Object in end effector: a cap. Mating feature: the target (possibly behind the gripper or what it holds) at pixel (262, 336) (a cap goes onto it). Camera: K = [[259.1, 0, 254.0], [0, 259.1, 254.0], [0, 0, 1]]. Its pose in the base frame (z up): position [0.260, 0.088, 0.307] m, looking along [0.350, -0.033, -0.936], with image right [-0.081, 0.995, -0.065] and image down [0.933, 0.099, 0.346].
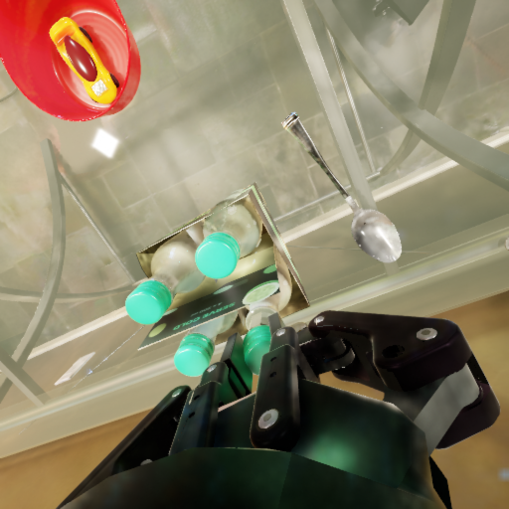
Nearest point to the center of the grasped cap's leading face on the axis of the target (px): (262, 341)
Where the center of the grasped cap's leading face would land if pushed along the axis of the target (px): (262, 337)
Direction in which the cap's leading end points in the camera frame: [-0.09, -0.28, 0.96]
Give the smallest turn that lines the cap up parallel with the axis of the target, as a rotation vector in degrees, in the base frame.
[9, 5, 0]
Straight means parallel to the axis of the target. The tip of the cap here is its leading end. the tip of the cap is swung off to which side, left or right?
left
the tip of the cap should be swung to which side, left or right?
right
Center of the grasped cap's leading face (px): (262, 342)
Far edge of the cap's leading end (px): (261, 358)
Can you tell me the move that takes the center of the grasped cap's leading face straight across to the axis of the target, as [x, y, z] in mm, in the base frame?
[-0.5, 0.0, 0.0]
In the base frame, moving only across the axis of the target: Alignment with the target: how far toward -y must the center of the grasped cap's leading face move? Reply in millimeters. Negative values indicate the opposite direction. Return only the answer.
0.0
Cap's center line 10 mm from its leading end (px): (264, 352)
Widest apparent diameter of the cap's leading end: 40 px
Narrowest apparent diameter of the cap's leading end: 34 px
